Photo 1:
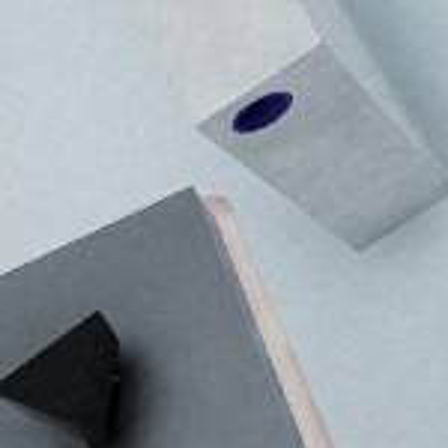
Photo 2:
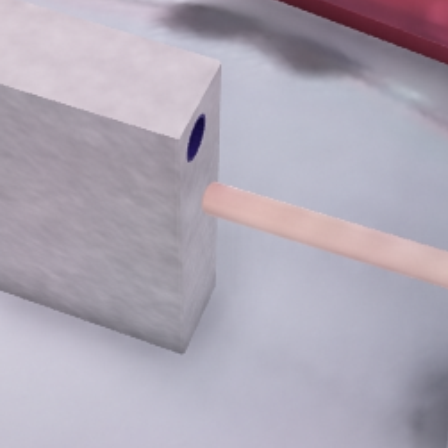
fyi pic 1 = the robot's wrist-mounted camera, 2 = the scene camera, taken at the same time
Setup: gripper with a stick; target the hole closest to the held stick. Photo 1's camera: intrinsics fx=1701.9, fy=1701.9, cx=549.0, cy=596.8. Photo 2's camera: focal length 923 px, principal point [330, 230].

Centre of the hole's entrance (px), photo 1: [262, 112]
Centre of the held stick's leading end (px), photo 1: [207, 205]
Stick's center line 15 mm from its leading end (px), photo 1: [263, 337]
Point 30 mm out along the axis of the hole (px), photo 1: [410, 374]
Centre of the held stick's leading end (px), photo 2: [207, 197]
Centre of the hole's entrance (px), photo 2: [196, 137]
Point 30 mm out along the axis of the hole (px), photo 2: [416, 206]
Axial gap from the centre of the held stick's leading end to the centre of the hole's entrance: 0.0051 m
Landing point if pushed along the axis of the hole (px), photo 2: [168, 184]
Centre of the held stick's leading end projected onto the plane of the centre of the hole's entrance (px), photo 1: [182, 160]
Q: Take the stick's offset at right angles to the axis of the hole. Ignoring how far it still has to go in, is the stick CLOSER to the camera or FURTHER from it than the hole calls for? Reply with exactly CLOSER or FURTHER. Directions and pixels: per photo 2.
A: CLOSER
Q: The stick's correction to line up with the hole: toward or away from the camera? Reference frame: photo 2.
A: Away
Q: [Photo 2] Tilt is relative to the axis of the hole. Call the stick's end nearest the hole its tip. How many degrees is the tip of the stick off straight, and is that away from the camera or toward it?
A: 8°, away from the camera
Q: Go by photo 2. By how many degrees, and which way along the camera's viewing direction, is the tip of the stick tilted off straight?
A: 8° away from the camera
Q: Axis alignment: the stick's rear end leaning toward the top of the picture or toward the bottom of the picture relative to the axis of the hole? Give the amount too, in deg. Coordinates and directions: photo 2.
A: 1 degree up
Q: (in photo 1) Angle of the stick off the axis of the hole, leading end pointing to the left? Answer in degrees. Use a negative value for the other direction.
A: -5
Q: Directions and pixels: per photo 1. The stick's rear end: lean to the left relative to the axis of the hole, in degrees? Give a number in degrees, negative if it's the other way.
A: 5
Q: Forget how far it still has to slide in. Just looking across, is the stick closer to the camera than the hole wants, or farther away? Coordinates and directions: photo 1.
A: farther away
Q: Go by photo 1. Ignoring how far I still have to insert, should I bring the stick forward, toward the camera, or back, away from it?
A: I should bring it forward.
